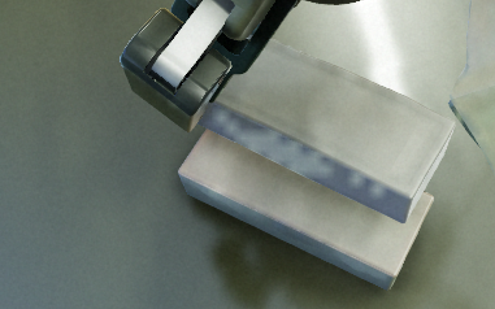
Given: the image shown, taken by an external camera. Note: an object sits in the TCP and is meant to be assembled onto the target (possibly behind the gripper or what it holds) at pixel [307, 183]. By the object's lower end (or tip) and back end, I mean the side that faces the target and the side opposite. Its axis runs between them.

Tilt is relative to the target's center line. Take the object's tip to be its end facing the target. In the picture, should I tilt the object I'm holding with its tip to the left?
Yes
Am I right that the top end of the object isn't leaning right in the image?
Yes
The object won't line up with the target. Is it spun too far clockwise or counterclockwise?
It's spun 3° too far clockwise.
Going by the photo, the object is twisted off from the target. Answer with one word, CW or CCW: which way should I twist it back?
CCW
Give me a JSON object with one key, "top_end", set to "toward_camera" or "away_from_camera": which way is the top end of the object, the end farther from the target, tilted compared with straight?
{"top_end": "away_from_camera"}
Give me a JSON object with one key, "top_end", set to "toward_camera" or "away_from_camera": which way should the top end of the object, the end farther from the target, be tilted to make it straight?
{"top_end": "toward_camera"}
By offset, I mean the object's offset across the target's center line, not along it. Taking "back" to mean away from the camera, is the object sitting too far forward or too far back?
too far back
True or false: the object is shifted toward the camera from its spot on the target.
False
